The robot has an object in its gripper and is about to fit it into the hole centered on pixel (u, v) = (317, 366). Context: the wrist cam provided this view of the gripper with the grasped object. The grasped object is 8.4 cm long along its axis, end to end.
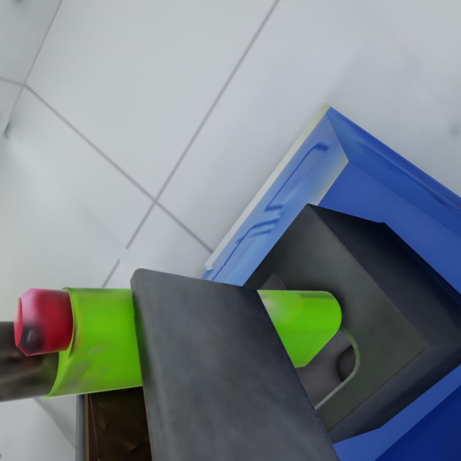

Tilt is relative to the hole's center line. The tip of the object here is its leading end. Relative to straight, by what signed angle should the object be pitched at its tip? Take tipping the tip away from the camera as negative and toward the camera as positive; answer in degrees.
-3.8°

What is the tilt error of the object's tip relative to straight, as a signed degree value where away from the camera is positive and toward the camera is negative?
-3.8°

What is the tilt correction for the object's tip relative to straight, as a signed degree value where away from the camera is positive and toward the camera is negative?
+3.8°

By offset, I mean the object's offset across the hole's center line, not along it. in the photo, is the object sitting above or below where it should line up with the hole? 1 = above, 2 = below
1
